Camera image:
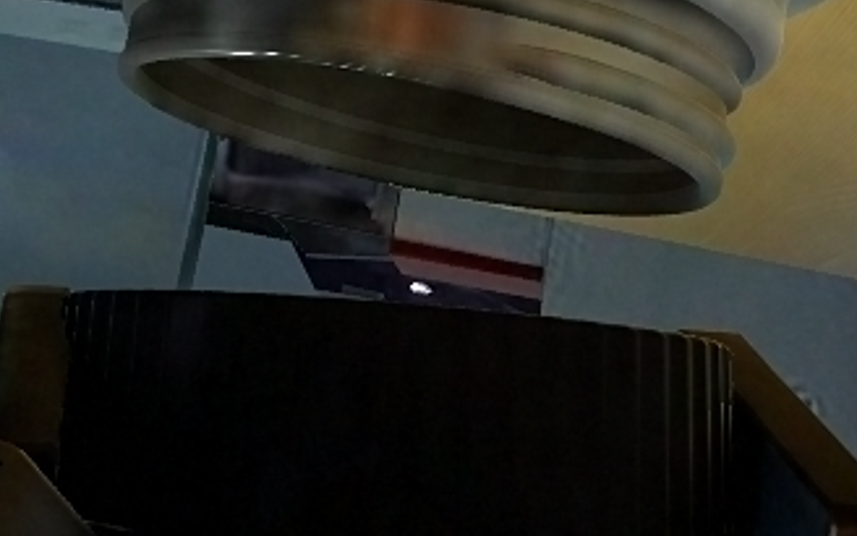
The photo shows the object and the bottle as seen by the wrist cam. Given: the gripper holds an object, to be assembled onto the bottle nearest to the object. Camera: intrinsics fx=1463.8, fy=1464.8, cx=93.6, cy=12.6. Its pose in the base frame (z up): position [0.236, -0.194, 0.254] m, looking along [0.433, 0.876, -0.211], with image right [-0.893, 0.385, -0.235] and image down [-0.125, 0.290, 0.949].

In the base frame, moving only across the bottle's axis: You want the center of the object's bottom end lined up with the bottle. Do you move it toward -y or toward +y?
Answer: -y

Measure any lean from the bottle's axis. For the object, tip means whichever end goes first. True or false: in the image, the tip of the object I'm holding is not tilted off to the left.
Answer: False

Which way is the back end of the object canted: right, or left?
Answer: It's canted right.
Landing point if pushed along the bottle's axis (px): [410, 170]

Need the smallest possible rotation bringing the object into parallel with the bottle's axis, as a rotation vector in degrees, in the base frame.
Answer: [2, 9, 0]
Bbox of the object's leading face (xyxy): [61, 287, 731, 350]

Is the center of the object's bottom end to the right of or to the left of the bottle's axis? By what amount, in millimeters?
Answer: Right, 1.4 mm
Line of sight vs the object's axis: 87°

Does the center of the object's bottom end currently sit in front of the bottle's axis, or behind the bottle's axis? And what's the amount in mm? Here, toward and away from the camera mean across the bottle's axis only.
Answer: Behind, 15.6 mm

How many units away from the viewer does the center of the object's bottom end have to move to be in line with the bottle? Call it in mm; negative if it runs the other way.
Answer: -15.6
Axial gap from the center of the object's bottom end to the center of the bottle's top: 16.4 mm
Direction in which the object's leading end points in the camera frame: [0.09, -0.97, 0.24]

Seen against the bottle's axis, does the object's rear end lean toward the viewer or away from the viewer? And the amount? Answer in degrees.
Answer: 0°

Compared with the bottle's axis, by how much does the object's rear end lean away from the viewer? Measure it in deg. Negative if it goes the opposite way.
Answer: 0
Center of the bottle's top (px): [402, 143]
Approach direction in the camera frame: [0.23, -0.95, 0.21]

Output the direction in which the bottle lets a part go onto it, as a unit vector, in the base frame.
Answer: [0.00, 0.00, -1.00]

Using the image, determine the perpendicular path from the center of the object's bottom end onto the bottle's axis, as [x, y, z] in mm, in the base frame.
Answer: [-2.2, -15.5, 0.0]
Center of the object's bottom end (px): [381, 321]

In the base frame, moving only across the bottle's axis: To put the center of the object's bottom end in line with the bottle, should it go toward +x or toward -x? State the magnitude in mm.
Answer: -x, 2.2 mm
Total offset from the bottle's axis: 15.7 mm
